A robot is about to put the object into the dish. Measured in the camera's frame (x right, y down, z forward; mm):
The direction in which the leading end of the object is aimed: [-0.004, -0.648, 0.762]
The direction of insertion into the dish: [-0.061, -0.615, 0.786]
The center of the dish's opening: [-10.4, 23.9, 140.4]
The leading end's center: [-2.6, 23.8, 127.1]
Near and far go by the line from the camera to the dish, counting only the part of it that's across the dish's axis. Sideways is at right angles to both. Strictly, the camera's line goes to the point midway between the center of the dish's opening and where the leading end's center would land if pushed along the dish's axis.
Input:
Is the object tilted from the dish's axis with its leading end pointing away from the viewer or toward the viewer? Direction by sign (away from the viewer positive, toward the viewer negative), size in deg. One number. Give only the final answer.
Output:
-2
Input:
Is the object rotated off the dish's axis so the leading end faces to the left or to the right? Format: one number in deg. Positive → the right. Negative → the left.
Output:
+3
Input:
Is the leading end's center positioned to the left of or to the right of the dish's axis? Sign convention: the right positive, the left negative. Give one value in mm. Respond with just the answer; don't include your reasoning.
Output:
+7.1
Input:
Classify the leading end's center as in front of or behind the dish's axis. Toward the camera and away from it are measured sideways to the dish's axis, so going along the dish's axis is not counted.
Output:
in front
